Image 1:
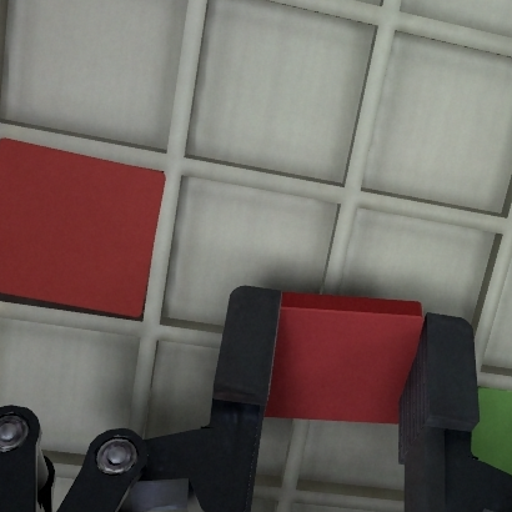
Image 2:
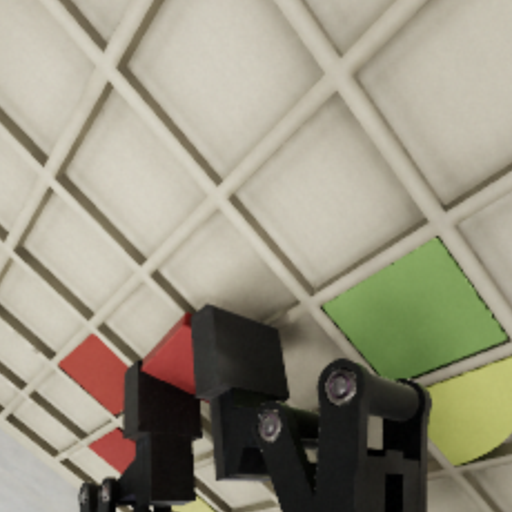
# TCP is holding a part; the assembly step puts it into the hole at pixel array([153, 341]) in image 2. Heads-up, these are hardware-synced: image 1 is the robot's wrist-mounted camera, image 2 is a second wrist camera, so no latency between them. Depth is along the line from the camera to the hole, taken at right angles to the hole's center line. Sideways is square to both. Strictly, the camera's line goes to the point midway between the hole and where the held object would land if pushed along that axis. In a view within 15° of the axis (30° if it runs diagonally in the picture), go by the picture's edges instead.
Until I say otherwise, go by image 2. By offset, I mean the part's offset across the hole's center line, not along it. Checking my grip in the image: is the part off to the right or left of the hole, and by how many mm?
Right, 14.1 mm
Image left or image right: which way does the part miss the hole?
Image right
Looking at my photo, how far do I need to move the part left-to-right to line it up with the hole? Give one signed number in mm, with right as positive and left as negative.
-14.1 mm
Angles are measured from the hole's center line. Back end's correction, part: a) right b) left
b
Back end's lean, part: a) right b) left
a
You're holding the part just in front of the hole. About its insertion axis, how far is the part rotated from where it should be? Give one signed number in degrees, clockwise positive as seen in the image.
-7°
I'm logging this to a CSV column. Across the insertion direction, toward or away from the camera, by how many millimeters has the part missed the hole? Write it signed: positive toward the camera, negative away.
13.9
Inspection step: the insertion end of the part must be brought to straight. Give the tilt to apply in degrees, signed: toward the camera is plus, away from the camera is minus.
-6°
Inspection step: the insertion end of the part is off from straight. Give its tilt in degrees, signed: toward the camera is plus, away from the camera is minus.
6°
